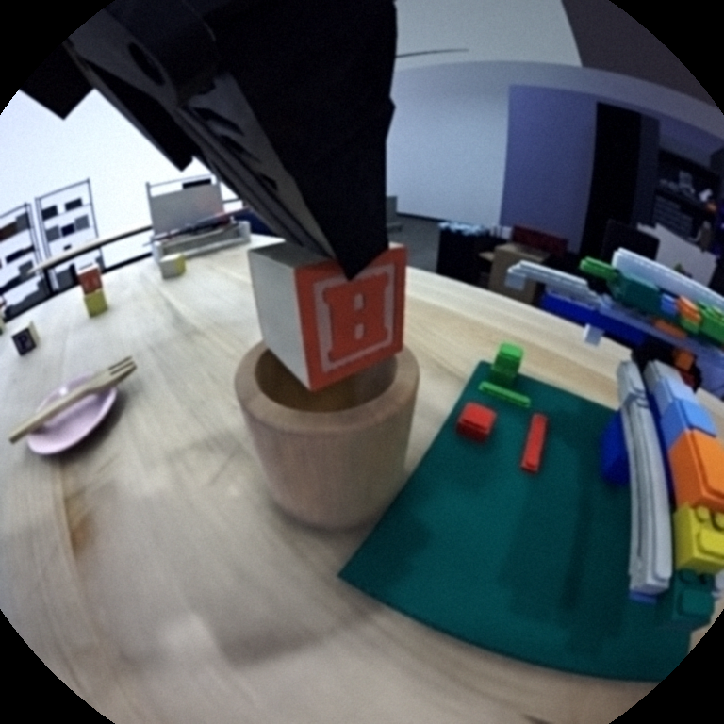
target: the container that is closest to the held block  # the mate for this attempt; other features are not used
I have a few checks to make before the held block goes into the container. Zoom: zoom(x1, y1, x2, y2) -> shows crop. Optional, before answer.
zoom(210, 240, 460, 490)
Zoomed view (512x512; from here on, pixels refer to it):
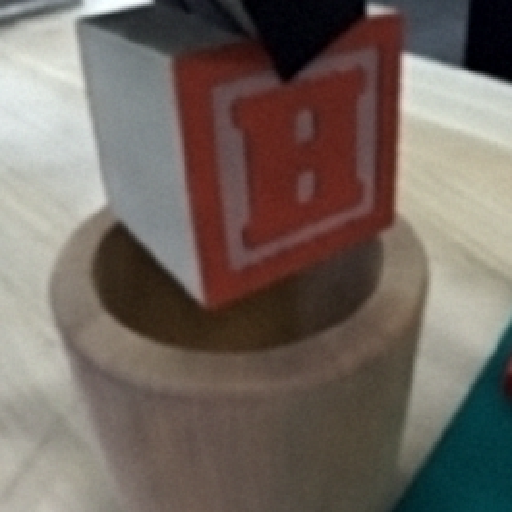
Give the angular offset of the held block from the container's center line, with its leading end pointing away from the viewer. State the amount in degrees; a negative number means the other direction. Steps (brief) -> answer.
Leading end at (243, 216)
20 mm back along its center line: (232, 79)
If it were straight, that would be at (237, 79)
The difference has a component of 0.5 px away from the viewer
At about 2.52 px/mm, that's 0.5 / 2.52 = 0.2 mm
Its tail end leans asin(0.2 / 20) = 1° that way, so its leading end points toward the viewer
Final answer: -1
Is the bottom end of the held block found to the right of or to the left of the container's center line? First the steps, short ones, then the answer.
Leading end at (243, 216), container at (236, 249)
Gap along the axis ≈ 8.0 mm
Pushed straight in, it lands at (246, 263)
Its miss has a component of 8.8 px to the right
Scale that way ≈ 6.71 px/mm
Offset = 8.8 / 6.71 = 1.3 mm
Final answer: right
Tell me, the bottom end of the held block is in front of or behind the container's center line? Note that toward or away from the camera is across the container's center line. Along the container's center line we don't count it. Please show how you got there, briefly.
Leading end at (243, 216), container at (236, 249)
Gap along the axis ≈ 8.0 mm
Pushed straight in, it lands at (246, 263)
Its miss has a component of 15.3 px toward the viewer
Scale that way ≈ 3.84 px/mm
Offset = 15.3 / 3.84 = 4.0 mm
Final answer: in front
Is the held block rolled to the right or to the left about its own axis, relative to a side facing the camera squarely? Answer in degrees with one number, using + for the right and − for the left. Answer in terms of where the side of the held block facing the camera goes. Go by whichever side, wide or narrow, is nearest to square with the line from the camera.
30
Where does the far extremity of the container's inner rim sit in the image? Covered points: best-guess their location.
(233, 180)
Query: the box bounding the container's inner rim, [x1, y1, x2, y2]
[92, 180, 383, 350]
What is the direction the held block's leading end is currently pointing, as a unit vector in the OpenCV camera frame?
[0.02, 0.83, 0.56]
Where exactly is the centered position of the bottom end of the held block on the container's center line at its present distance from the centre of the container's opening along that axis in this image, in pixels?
(233, 203)
